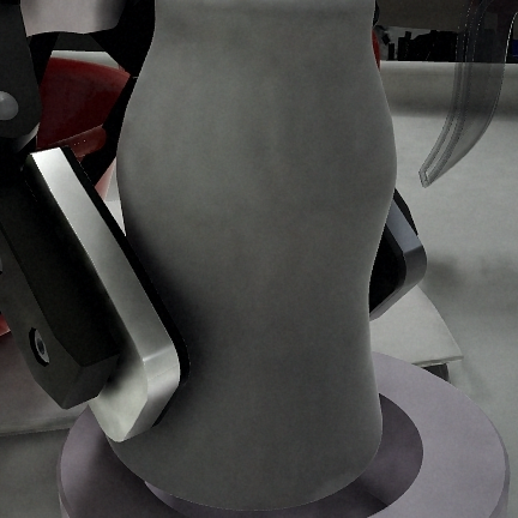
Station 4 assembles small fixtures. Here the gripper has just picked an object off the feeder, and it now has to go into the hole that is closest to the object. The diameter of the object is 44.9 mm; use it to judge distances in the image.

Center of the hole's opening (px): (276, 440)
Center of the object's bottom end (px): (240, 413)
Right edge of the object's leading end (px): (380, 419)
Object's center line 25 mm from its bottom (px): (248, 279)
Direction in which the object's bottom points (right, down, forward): [-0.01, 0.88, 0.47]
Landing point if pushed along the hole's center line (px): (241, 434)
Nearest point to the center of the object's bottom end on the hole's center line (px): (275, 419)
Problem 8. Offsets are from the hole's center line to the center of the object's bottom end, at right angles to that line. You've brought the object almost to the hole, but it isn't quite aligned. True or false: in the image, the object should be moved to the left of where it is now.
False
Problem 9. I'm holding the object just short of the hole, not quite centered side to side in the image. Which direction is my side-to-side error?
Leftward.
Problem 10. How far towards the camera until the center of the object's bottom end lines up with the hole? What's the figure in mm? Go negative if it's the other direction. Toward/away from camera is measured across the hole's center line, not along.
2.0
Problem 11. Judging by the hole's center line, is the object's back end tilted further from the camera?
No
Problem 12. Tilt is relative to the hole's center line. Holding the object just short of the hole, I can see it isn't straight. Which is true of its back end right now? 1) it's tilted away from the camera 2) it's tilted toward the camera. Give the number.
2
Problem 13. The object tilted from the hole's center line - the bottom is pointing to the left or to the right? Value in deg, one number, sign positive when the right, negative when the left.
-5
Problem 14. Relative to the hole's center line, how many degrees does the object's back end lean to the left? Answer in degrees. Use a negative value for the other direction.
-5
